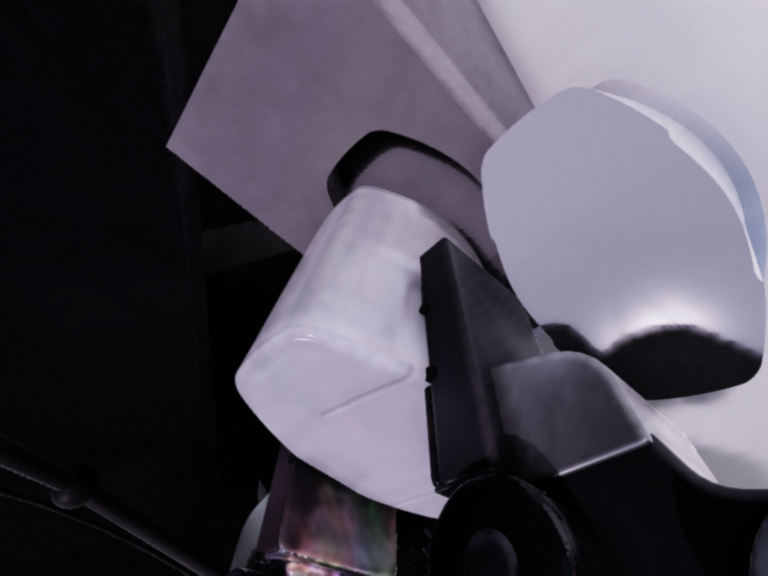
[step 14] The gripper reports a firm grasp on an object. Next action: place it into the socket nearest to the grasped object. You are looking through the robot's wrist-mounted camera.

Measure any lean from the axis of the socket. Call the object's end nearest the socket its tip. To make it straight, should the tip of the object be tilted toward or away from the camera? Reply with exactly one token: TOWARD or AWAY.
TOWARD

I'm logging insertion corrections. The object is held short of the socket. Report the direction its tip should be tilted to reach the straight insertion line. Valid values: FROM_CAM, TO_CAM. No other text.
TO_CAM

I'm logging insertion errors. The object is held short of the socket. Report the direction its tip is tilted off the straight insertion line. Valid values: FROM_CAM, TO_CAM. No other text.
FROM_CAM

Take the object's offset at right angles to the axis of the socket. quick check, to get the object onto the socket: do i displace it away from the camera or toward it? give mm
toward the camera, 4.7 mm

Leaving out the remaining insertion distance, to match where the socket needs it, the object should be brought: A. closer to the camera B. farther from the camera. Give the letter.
A

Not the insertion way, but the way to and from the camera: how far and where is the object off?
4.7 mm too far from the camera

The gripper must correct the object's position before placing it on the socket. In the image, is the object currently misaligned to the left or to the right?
To the left

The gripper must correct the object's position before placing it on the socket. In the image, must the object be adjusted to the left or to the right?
To the right

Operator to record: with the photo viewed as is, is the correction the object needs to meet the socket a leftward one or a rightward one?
Rightward
